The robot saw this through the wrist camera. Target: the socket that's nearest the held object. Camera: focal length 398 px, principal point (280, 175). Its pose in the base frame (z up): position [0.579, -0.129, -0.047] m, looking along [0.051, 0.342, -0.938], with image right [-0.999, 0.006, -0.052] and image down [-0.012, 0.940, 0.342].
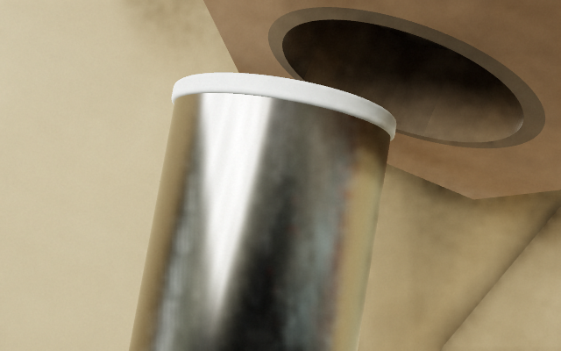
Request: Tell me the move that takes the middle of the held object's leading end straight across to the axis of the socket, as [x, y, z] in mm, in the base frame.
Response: [-12.3, 3.6, 4.6]
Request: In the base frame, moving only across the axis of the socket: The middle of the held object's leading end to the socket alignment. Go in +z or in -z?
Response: +z
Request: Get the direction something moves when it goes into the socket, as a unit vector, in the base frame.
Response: [-0.39, -0.83, -0.40]
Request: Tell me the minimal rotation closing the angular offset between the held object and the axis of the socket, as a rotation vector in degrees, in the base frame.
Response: [1, 6, -13]
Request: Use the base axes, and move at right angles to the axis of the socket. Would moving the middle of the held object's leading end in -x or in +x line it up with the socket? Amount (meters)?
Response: -x, 0.0123 m
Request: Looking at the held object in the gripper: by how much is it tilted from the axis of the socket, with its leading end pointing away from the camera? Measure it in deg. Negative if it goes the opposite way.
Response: -1
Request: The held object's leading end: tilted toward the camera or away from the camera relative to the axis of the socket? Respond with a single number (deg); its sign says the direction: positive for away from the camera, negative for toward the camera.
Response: -1
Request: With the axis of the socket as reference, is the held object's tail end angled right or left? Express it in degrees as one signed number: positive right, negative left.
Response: 14
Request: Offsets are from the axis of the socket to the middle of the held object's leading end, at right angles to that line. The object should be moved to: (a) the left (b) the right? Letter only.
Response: b
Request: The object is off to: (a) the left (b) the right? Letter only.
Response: a
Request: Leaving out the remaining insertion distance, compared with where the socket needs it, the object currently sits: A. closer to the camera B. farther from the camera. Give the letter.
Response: B
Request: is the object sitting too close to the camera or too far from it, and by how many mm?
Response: too far from the camera, 3.0 mm
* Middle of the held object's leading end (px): (284, 109)
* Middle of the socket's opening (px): (391, 91)
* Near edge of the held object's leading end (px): (282, 75)
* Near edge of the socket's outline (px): (434, 41)
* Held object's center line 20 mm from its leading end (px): (262, 241)
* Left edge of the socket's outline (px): (282, 45)
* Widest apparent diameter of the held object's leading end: 226 px
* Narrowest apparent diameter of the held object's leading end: 52 px
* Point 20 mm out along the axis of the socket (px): (336, 220)
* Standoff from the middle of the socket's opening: 0.0078 m
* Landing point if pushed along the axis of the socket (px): (305, 63)
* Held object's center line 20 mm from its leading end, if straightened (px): (230, 232)
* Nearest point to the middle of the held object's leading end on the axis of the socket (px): (370, 141)
